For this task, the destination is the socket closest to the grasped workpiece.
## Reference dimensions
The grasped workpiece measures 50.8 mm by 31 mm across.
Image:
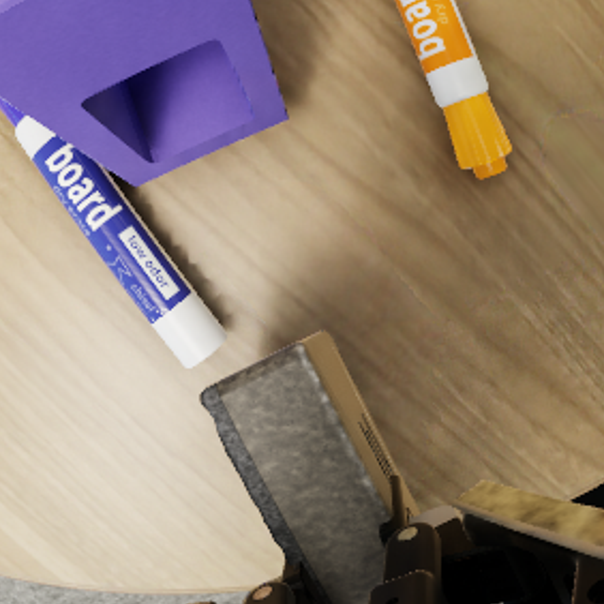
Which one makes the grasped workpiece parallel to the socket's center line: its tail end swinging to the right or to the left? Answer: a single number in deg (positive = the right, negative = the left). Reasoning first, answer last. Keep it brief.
Leading end at (268, 356)
50 mm back along its center line: (349, 512)
If it were straight, that would be at (340, 518)
The difference has a component of 10.5 px to the right
At about 3.53 px/mm, that's 10.5 / 3.53 = 3.0 mm
Its tail end leans asin(3.0 / 50) = 3° that way, so its leading end points to the left
So: -3
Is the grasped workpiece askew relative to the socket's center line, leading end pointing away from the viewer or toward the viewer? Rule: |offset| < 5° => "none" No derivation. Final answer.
none
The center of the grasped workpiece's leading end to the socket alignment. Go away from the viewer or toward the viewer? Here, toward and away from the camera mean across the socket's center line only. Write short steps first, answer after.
Leading end at (268, 356), socket at (179, 110)
Gap along the axis ≈ 61.4 mm
Pushed straight in, it lands at (189, 158)
Its miss has a component of 47.8 px away from the viewer
Scale that way ≈ 1.38 px/mm
Offset = 47.8 / 1.38 = 34.6 mm
So: toward
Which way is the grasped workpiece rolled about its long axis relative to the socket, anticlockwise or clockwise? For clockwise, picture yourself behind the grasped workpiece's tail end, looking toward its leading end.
anticlockwise
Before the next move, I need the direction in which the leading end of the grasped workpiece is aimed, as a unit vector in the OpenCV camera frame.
[-0.44, -0.90, 0.03]
